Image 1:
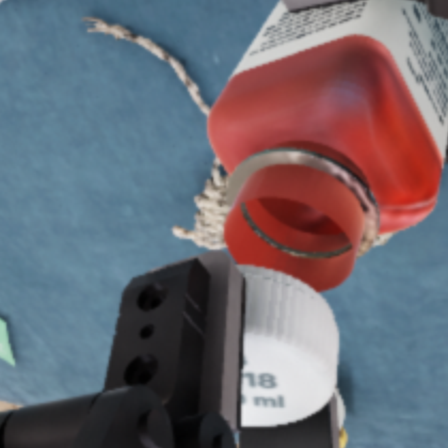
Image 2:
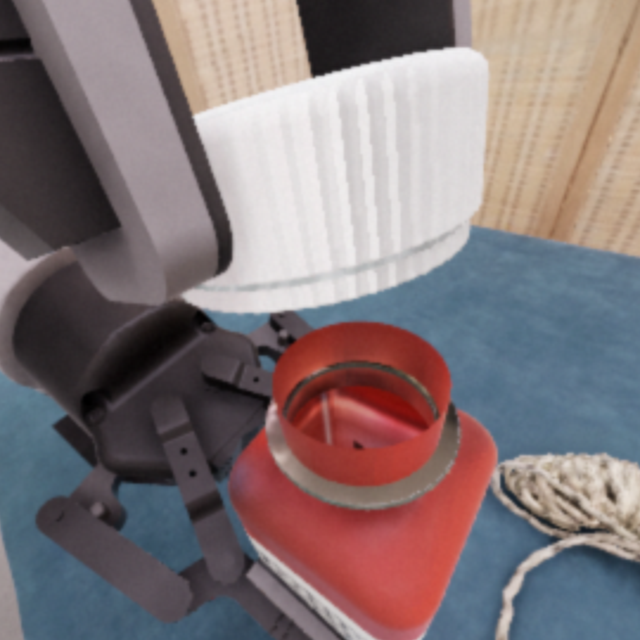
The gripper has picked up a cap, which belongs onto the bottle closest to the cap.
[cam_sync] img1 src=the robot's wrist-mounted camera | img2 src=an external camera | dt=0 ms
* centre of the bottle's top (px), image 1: (301, 214)
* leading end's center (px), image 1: (246, 319)
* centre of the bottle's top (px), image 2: (357, 413)
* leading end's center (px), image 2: (313, 251)
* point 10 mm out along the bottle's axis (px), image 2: (356, 384)
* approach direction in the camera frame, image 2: [0.17, 0.72, 0.67]
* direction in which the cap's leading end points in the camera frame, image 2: [0.23, 0.83, 0.51]
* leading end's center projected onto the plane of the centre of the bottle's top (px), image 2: (331, 429)
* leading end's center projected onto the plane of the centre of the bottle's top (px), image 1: (298, 194)

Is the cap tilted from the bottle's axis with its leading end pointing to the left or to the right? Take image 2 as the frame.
right

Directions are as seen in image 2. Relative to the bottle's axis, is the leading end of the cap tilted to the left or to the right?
right

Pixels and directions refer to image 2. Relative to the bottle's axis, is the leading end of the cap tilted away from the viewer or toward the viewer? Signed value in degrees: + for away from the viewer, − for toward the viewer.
-10

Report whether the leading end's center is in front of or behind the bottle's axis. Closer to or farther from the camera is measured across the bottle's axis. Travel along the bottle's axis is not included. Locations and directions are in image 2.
in front

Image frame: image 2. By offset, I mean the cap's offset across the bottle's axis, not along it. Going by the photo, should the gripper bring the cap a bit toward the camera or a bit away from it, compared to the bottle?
A bit away from the camera, 4.0 mm.

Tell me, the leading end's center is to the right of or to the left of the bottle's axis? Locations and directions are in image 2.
left
